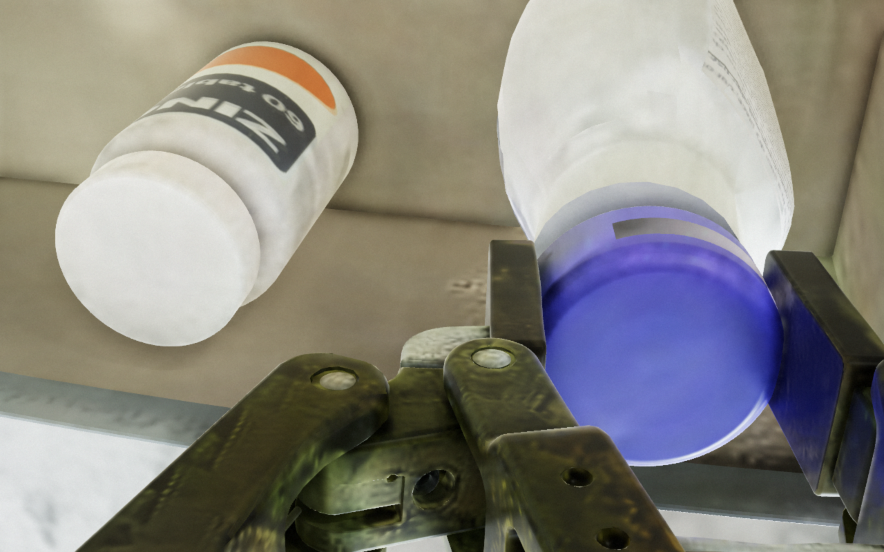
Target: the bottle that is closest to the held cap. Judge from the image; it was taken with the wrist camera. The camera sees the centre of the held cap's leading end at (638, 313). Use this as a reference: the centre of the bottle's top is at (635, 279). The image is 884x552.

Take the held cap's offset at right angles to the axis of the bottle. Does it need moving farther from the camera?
No.

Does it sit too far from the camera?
Yes.

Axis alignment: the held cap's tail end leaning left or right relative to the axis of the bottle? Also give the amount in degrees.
8.9° right

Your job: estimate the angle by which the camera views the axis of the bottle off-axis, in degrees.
28.7

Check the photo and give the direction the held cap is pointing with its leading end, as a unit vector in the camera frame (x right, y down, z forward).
[0.04, -0.45, 0.89]

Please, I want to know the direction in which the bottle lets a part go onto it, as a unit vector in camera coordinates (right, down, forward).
[0.19, -0.48, 0.86]

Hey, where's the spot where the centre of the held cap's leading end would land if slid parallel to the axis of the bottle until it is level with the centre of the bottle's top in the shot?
(639, 295)
